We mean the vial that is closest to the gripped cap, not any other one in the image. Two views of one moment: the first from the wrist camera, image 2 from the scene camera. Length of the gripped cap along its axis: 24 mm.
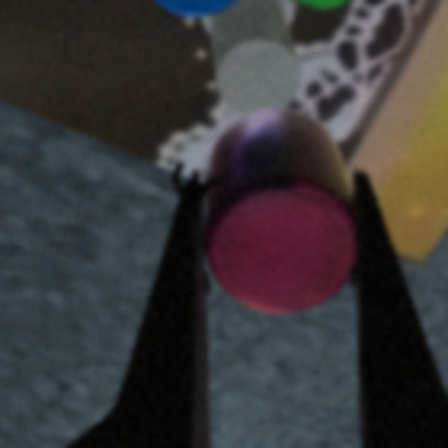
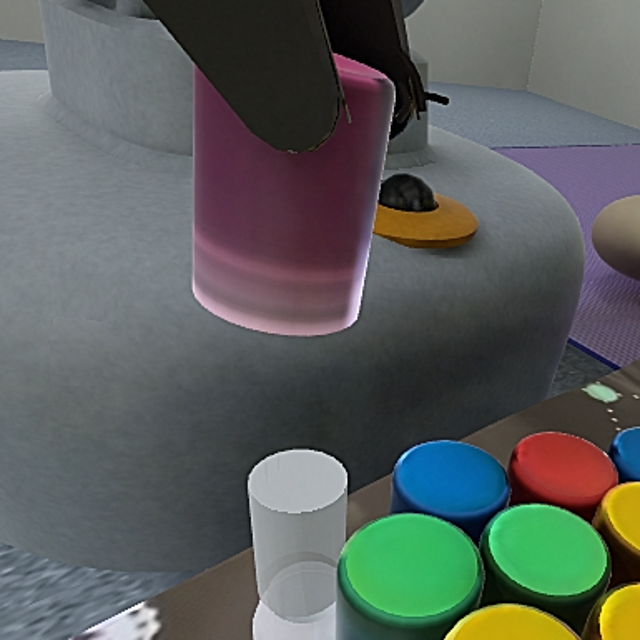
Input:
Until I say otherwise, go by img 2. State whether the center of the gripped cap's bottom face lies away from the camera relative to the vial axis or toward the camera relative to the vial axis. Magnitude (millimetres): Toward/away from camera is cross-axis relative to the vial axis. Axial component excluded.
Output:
away, 1 mm
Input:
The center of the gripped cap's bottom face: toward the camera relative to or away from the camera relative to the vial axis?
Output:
away
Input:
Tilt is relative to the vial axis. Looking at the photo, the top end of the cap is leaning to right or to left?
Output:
right
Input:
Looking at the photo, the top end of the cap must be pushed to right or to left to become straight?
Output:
left
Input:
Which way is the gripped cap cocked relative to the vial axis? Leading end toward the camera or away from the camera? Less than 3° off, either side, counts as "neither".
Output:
neither
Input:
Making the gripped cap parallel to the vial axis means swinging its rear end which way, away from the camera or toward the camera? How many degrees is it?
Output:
0°
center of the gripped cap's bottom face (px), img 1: [275, 169]
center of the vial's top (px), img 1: [259, 78]
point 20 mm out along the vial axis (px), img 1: [271, 139]
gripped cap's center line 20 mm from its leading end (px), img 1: [281, 237]
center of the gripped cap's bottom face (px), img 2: [279, 298]
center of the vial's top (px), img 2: [299, 479]
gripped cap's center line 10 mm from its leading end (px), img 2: [288, 205]
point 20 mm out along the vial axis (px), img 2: [295, 346]
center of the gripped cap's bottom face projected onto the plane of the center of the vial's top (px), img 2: [287, 475]
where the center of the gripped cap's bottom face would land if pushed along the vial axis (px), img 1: [259, 89]
